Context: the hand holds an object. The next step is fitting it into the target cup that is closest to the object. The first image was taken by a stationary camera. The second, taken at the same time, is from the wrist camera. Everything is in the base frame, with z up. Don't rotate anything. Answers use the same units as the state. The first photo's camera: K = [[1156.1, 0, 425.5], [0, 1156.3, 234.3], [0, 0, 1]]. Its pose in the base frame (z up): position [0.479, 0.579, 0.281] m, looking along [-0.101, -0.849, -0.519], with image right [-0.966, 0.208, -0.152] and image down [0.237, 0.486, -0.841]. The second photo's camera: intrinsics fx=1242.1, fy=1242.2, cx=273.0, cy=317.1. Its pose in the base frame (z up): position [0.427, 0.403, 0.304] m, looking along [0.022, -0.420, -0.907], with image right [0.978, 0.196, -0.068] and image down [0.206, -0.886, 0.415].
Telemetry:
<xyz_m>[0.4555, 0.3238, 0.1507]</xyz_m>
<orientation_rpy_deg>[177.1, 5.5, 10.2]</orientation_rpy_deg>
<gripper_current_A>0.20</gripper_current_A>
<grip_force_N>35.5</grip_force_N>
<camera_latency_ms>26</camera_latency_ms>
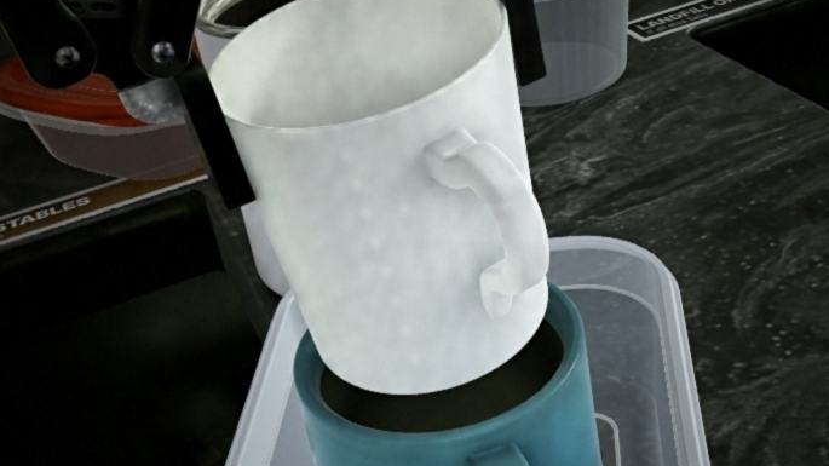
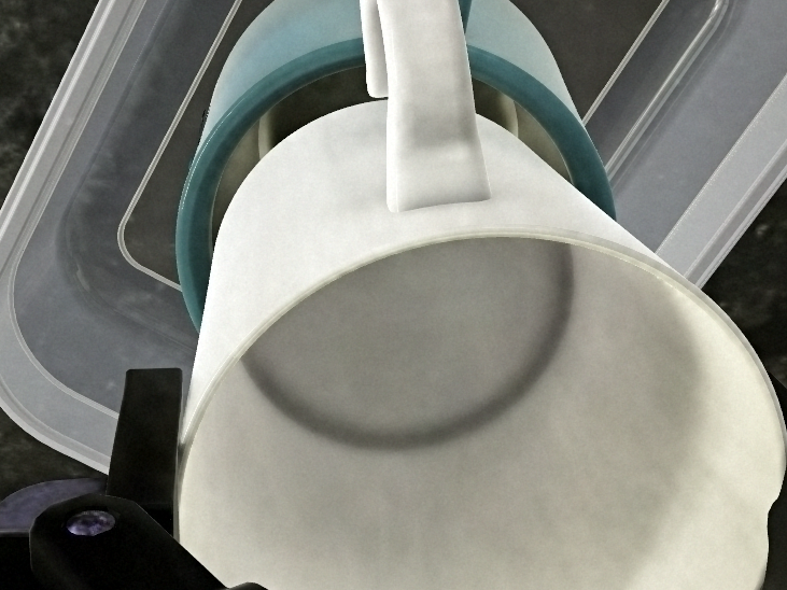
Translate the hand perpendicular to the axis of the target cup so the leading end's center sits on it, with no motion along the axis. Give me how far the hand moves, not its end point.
[0.0000, 0.0002, 0.0000]
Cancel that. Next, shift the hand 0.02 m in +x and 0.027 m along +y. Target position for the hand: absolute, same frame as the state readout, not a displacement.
[0.4755, 0.3508, 0.1507]
